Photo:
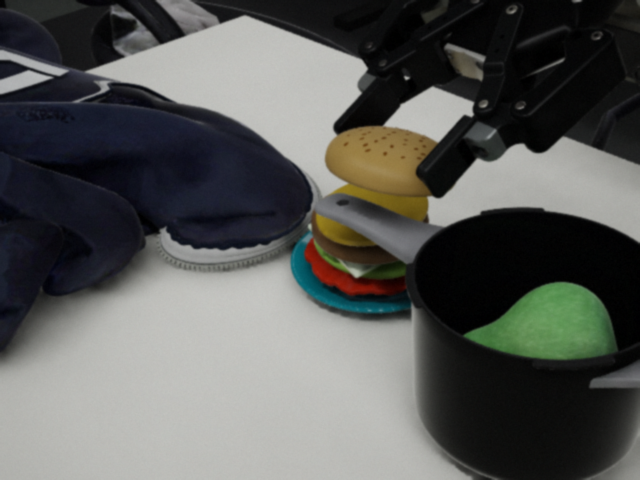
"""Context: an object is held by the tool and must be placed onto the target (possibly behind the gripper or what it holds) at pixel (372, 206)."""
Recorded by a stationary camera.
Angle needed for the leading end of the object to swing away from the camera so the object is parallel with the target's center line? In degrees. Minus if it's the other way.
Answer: 12
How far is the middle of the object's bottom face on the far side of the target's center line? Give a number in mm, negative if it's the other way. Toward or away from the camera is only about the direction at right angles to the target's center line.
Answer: -42.5
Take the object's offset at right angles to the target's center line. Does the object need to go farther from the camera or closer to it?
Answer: Farther from the camera, by 42.5 mm.
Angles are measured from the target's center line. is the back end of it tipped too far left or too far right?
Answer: right
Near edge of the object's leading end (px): (392, 196)
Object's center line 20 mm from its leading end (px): (396, 135)
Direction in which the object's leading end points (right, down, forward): [-0.14, 0.90, 0.41]
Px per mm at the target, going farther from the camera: 0.9
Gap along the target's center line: 47.8 mm
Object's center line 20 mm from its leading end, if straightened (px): (390, 138)
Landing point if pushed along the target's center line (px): (388, 249)
